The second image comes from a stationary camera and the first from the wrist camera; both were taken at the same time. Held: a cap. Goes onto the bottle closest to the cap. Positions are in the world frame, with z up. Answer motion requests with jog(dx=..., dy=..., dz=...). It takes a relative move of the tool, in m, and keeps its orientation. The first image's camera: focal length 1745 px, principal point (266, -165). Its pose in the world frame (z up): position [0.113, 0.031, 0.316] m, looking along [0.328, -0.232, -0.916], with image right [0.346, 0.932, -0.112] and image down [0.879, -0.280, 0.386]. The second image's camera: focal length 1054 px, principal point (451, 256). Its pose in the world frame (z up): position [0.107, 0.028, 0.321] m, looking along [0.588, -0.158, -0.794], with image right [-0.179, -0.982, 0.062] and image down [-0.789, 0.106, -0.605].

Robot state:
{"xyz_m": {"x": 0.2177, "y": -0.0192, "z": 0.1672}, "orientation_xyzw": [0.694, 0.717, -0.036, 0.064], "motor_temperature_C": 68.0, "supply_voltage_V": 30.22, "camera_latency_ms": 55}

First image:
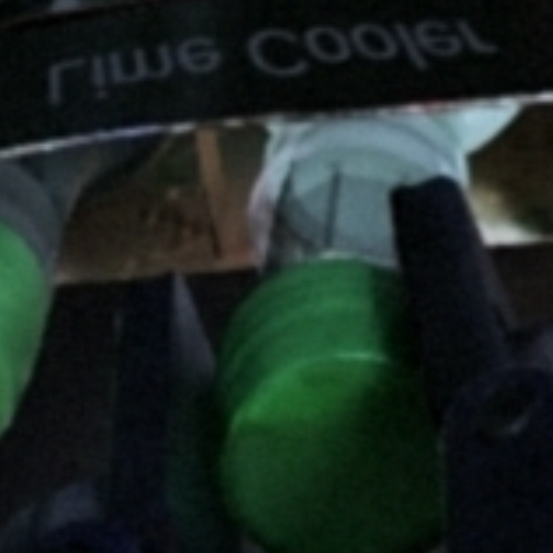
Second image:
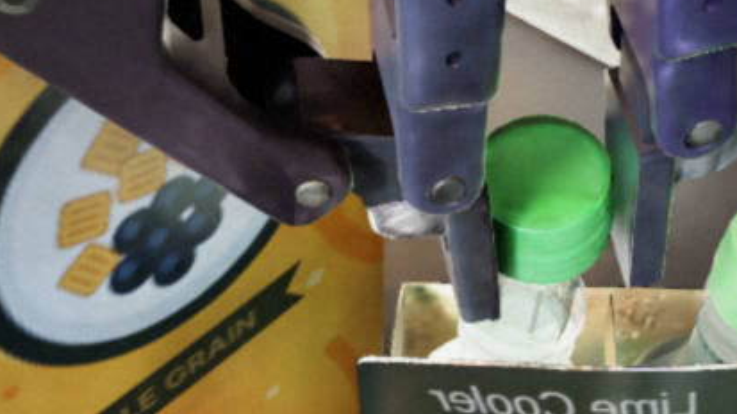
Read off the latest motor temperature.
68.0 C
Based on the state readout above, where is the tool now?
{"x": 0.2177, "y": -0.0192, "z": 0.1672}
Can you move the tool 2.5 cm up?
jog(dx=0.0000, dy=0.0000, dz=0.0250)
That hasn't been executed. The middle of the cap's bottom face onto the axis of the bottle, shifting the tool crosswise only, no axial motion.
jog(dx=0.0003, dy=0.0006, dz=0.0000)
